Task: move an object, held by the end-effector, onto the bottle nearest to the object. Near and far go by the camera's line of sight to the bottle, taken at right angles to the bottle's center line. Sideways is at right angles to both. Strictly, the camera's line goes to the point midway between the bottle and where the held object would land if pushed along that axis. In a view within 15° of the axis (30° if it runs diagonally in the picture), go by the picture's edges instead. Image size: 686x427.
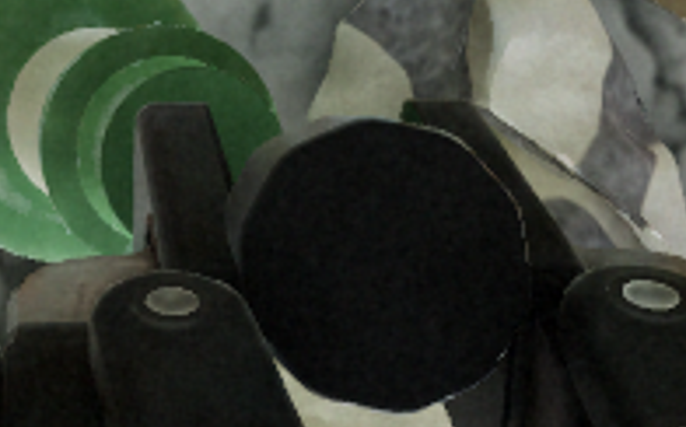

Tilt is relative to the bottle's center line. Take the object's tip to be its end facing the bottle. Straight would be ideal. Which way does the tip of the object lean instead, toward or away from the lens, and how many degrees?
Away from the lens, 8°
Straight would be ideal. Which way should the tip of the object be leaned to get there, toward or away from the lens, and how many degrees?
Toward the lens, 8°
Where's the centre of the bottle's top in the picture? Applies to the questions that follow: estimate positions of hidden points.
(194, 162)
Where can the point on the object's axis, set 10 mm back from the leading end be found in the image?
(372, 261)
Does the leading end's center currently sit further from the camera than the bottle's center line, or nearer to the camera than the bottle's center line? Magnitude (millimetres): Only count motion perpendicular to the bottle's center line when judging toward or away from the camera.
further, 6.7 mm
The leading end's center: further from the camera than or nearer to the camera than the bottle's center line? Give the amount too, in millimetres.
further, 6.7 mm
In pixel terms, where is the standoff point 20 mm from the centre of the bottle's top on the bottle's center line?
(245, 185)
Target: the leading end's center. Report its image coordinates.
(348, 248)
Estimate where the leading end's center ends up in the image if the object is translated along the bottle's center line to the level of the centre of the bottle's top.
(247, 199)
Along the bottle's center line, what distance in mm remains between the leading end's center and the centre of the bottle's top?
Unclear from nearly end-on: roughly 24 to 43 mm. A side view would settle it.
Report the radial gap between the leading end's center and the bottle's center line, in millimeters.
6.8 mm
